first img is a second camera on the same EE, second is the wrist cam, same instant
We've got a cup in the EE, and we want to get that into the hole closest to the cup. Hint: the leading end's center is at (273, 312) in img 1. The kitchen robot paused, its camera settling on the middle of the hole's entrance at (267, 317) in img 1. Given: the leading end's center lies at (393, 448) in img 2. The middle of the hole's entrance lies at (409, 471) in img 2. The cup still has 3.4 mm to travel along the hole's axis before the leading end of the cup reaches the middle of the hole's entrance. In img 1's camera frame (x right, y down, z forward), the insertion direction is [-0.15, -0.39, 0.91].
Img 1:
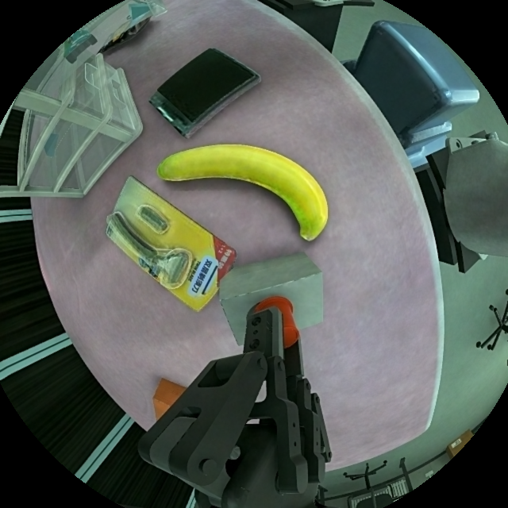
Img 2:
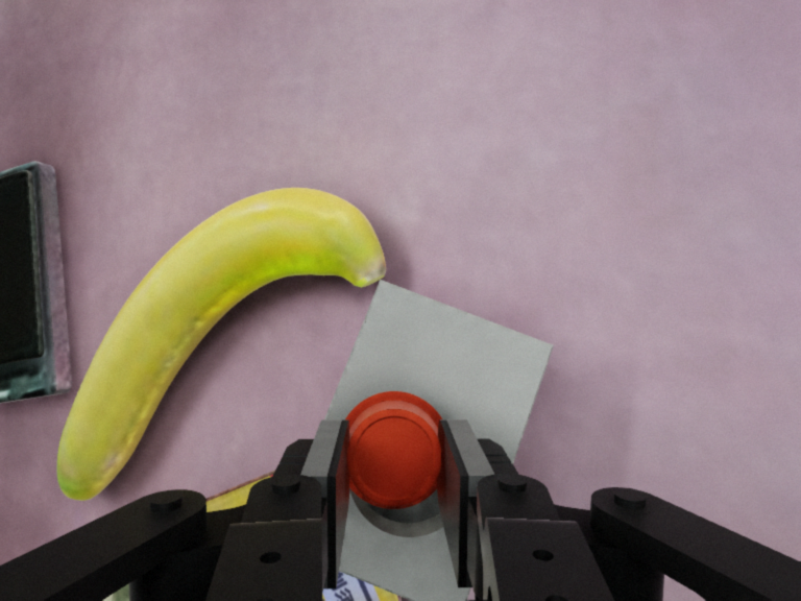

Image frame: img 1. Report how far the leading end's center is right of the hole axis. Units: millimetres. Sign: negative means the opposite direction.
5
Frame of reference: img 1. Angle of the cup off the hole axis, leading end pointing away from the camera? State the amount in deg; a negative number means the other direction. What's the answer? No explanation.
0.0
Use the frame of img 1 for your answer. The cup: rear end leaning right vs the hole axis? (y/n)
Yes
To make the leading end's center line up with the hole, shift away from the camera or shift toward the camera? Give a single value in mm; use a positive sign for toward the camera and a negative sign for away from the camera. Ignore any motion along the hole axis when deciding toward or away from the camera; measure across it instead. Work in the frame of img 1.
-6
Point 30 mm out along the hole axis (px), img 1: (276, 344)
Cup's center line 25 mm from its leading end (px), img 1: (282, 335)
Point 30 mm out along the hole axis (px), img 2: (412, 490)
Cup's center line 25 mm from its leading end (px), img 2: (394, 456)
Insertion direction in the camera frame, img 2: [-0.01, 0.16, 0.99]
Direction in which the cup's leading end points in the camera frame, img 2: [-0.02, 0.19, 0.98]
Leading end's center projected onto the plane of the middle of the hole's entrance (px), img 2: (393, 447)
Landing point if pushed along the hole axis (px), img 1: (272, 309)
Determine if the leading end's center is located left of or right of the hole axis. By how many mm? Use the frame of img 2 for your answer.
Left, 4 mm
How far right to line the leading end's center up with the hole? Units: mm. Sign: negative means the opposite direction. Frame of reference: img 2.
4
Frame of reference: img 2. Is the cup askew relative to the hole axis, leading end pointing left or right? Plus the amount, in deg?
Left, 0.4°
